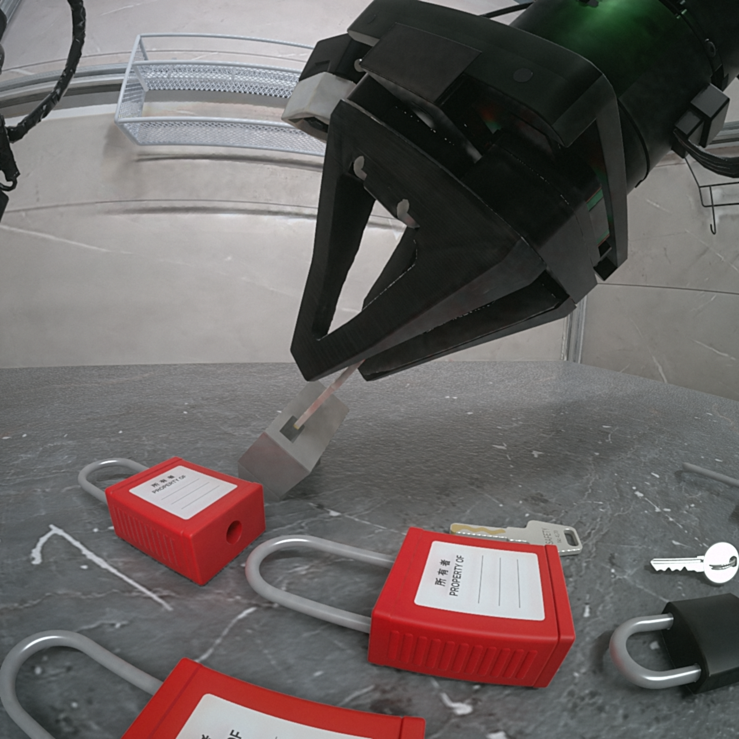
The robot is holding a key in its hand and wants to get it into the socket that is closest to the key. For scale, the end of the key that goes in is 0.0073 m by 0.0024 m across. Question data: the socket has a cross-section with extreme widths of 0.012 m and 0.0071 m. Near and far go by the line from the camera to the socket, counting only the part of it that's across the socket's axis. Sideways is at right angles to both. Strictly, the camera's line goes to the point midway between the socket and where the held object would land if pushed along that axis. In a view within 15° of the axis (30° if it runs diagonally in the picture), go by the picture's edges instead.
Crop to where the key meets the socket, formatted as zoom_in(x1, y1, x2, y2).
zoom_in(260, 380, 360, 480)
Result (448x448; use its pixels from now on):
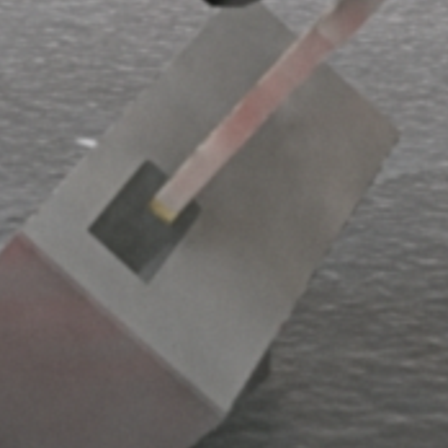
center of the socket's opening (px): (147, 219)
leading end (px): (167, 203)
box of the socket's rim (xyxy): [85, 156, 204, 285]
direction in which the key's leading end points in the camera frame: [-0.61, 0.62, 0.49]
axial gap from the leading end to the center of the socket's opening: 1.3 mm
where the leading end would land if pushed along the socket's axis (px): (159, 210)
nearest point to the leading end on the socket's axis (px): (154, 211)
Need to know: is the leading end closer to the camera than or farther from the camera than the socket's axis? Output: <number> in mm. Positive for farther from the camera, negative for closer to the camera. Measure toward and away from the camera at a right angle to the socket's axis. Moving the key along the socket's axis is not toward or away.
1.9
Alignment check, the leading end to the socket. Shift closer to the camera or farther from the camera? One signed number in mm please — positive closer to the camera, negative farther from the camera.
1.9
